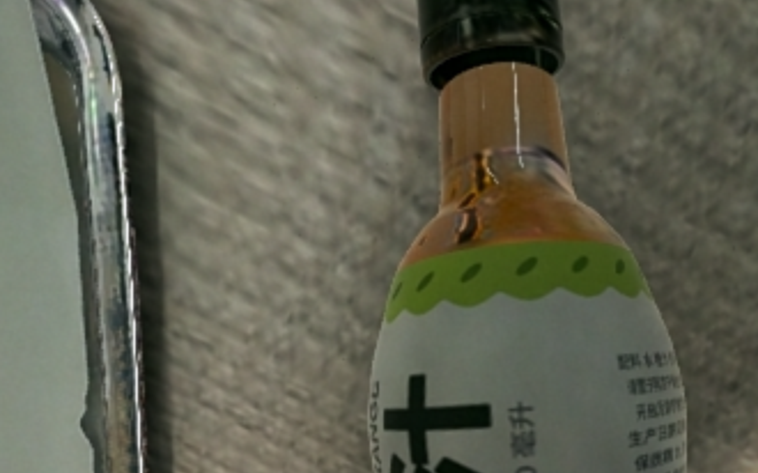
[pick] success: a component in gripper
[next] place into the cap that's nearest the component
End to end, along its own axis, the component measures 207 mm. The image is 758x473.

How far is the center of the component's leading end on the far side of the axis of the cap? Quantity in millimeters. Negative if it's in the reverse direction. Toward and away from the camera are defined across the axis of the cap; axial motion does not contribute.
-1.8
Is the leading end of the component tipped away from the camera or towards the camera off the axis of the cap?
away
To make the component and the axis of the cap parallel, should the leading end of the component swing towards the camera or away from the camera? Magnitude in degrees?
towards, 12°
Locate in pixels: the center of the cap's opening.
(493, 73)
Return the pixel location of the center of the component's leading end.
(498, 98)
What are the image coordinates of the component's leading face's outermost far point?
(500, 127)
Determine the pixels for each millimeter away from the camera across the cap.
1.6
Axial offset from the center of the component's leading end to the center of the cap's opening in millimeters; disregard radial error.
5.6 mm
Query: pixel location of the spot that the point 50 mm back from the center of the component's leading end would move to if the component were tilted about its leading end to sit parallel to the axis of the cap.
(518, 325)
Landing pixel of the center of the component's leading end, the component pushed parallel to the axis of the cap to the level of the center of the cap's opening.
(495, 69)
